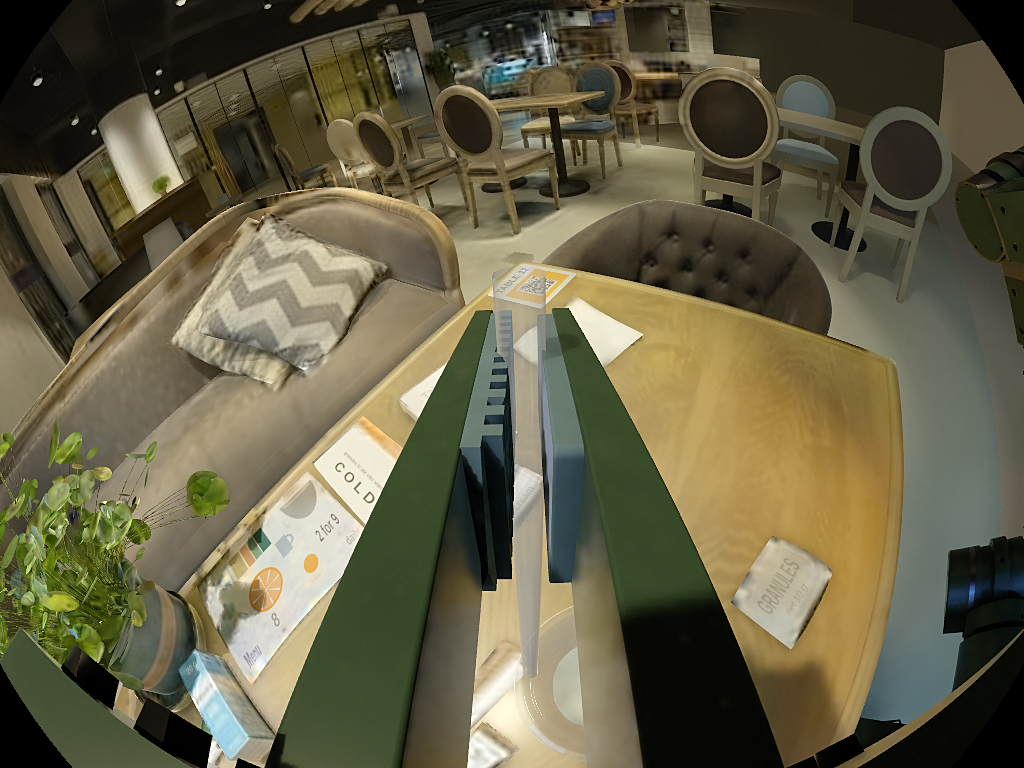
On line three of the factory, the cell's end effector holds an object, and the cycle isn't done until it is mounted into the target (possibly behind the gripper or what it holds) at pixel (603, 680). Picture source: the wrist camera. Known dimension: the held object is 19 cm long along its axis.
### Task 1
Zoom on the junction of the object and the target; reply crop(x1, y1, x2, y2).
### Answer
crop(270, 288, 750, 768)
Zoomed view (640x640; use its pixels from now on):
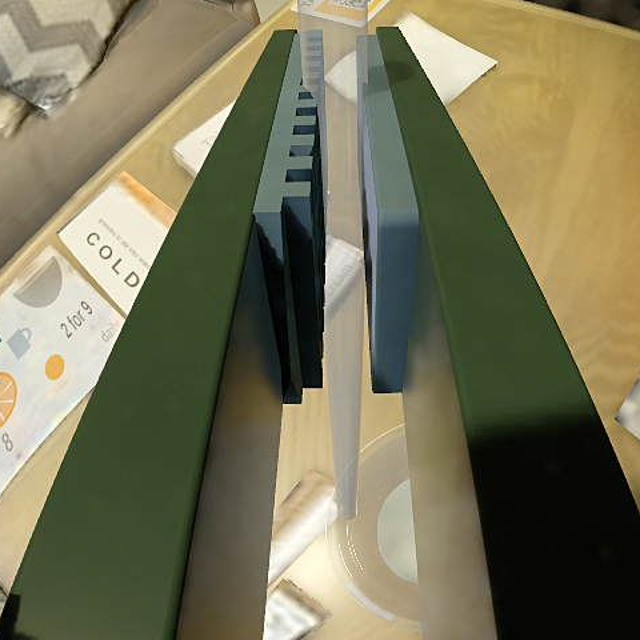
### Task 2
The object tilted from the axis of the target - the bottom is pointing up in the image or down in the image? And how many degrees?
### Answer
down, 10 deg
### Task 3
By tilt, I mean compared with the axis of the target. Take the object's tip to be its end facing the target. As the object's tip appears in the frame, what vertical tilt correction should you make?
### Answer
Tip tilted up
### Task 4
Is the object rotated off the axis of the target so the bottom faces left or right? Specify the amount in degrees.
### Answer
left, 8 deg
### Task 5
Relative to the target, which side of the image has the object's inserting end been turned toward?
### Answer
Left
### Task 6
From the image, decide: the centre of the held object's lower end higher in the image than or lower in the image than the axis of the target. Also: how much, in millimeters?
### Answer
higher, 7 mm
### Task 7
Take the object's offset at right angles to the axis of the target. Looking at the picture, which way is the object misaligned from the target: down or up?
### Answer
Up
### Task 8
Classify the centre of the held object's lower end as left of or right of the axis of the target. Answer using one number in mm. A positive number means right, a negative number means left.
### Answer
-35
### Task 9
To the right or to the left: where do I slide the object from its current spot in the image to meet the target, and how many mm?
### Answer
To the right, 35 mm
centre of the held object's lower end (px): (347, 511)
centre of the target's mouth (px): (444, 522)
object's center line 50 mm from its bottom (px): (346, 472)
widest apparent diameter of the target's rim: 175 px
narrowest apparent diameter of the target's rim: 157 px
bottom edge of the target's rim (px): (449, 602)
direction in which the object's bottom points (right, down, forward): [0.04, 0.82, 0.57]
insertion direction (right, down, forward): [0.18, 0.69, 0.70]
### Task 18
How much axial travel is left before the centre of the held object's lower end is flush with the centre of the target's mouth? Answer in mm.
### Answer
Unclear when looking along the axis: about 0 to 19 mm. A side view would settle it.
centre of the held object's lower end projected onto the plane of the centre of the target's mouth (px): (349, 512)
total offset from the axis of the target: 36 mm
